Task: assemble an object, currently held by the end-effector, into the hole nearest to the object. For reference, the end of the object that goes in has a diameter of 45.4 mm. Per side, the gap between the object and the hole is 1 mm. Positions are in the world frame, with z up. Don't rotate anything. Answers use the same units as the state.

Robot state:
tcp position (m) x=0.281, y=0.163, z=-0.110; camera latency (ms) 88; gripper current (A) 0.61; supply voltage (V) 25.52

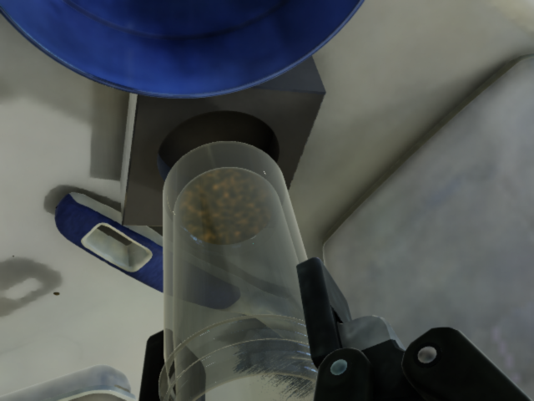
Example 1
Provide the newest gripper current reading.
0.61 A
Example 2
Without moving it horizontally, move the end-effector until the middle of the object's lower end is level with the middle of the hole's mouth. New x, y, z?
x=0.281, y=0.163, z=-0.125
